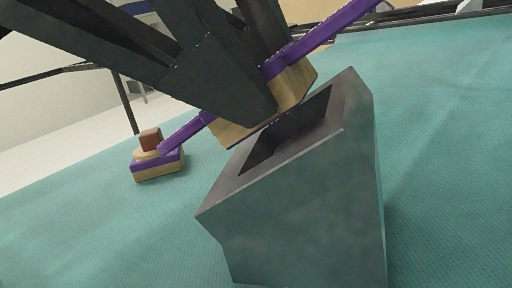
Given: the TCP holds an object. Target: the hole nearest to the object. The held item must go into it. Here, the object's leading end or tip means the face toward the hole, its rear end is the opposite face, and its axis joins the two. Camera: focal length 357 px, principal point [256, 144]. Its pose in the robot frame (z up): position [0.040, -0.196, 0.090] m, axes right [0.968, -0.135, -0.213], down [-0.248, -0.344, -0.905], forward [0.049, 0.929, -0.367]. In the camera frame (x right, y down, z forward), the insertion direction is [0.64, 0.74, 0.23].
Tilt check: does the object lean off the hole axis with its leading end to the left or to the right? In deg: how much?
Left, 3°
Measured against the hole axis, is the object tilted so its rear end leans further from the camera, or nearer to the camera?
Further
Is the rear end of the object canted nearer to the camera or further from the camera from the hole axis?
Further
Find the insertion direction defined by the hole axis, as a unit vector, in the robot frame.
[0.45, -0.13, -0.89]
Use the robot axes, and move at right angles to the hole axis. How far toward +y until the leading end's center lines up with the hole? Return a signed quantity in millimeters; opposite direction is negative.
-0.4
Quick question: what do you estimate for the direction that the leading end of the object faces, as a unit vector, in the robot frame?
[0.39, -0.19, -0.90]
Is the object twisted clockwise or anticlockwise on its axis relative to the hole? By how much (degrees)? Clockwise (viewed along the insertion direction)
Clockwise, 1°
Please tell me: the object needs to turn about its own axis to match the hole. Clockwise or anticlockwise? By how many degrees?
Anticlockwise, 1°
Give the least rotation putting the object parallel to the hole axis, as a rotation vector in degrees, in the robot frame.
[3, -3, 2]
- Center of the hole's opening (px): [286, 128]
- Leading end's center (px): [274, 112]
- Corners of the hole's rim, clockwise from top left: [262, 130], [332, 82], [322, 125], [236, 178]
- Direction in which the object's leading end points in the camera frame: [0.60, 0.78, 0.17]
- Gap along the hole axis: 6.9 mm
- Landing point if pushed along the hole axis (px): [287, 127]
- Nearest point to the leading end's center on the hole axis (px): [274, 113]
